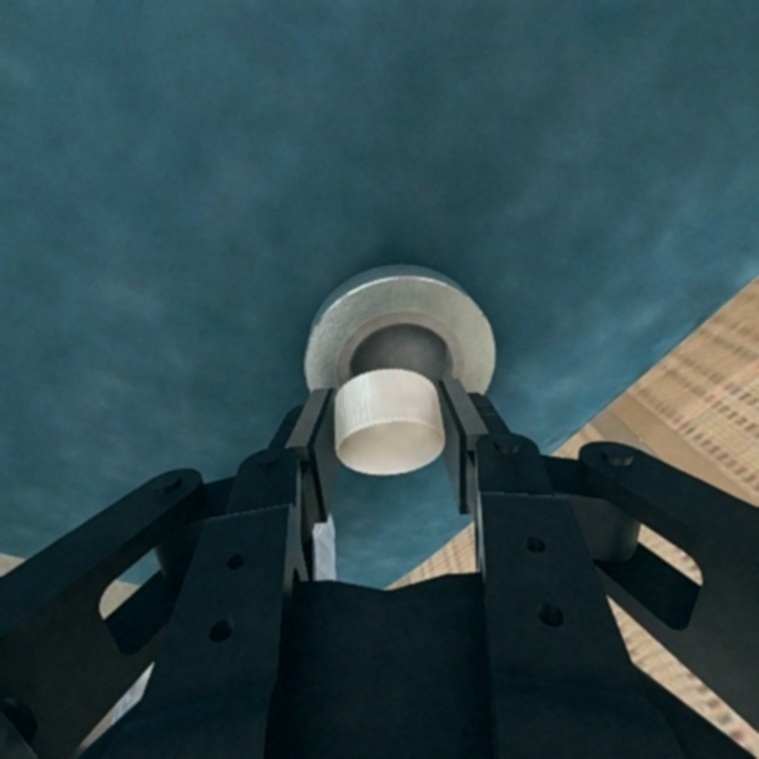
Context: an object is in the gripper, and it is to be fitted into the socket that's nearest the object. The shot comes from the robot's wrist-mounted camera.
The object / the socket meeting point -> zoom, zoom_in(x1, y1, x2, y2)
zoom_in(250, 230, 510, 490)
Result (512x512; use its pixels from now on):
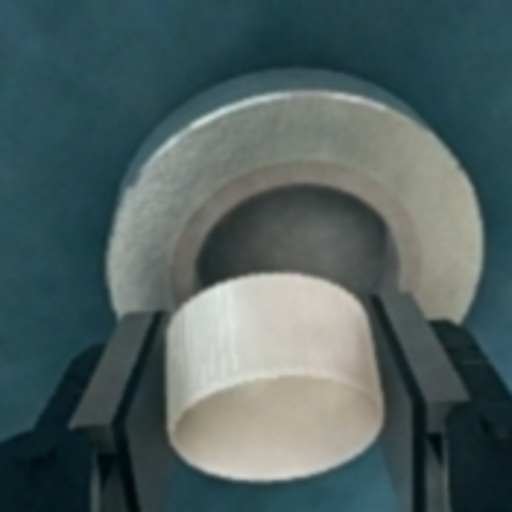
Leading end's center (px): (267,338)
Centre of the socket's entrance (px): (297,279)
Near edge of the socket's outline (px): (280,185)
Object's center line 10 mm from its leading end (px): (273,391)
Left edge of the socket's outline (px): (196,298)
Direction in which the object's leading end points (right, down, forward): [-0.08, -0.77, 0.64]
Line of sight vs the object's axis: 54 degrees
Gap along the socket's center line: 0.0137 m
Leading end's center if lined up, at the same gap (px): (307,322)
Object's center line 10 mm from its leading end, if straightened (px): (272,377)
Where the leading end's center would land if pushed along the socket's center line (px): (260,294)
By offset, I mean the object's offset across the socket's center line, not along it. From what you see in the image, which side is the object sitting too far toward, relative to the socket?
The left
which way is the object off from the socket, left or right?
left
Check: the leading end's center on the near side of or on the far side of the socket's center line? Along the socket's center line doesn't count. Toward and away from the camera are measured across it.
Far side
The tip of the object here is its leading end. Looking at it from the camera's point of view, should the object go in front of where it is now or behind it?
front
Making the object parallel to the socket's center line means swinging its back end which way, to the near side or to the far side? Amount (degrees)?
18 degrees to the near side
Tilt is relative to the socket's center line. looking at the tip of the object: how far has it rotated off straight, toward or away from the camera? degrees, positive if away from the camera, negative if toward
-18°
